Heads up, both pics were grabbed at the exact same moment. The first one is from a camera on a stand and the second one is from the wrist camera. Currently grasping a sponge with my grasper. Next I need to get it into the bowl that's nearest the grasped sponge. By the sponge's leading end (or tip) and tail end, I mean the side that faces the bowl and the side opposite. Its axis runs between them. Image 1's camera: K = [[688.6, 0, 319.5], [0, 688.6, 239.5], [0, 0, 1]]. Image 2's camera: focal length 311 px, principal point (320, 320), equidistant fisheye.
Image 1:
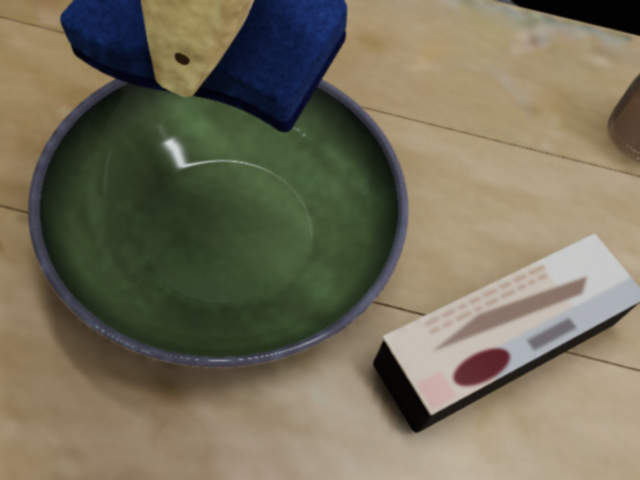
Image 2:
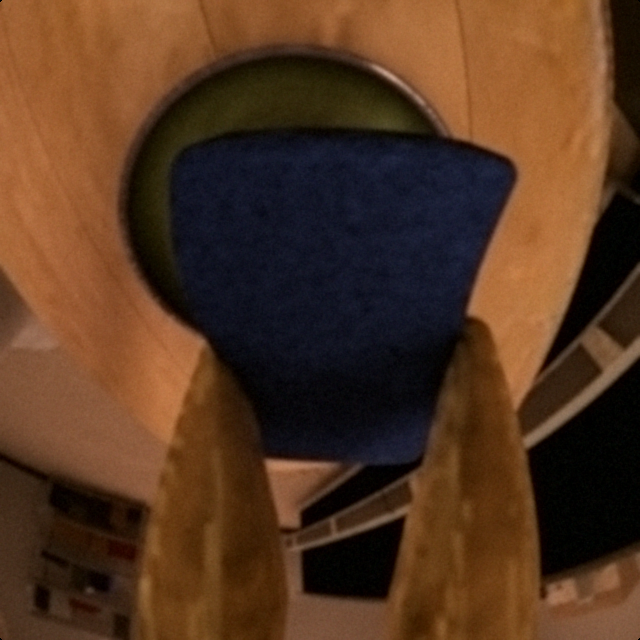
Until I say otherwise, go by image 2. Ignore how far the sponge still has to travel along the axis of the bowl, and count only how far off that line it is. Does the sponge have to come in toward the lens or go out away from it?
out

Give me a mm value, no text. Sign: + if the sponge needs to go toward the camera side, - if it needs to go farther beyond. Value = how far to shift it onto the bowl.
-16.3

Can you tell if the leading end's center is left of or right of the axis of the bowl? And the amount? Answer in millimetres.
18.7 mm right

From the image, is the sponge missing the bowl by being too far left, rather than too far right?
No

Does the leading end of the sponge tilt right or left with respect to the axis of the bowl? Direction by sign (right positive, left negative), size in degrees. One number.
+5

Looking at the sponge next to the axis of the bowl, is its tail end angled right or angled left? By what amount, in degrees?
5° left

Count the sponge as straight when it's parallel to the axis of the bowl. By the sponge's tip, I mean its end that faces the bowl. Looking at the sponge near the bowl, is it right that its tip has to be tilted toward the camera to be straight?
Yes

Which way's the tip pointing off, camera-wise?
Away from the camera.
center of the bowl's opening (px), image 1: (224, 187)
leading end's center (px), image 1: (210, 44)
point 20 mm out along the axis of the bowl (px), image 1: (224, 165)
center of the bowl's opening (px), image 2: (291, 241)
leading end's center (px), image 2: (341, 321)
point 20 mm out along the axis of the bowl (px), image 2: (290, 260)
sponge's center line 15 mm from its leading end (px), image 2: (341, 355)
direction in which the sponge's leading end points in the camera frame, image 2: [0.04, -0.63, 0.77]
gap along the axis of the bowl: 82.5 mm
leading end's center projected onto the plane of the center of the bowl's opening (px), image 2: (324, 213)
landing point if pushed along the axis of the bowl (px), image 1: (215, 152)

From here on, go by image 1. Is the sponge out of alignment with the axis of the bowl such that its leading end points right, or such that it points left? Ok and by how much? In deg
6° right
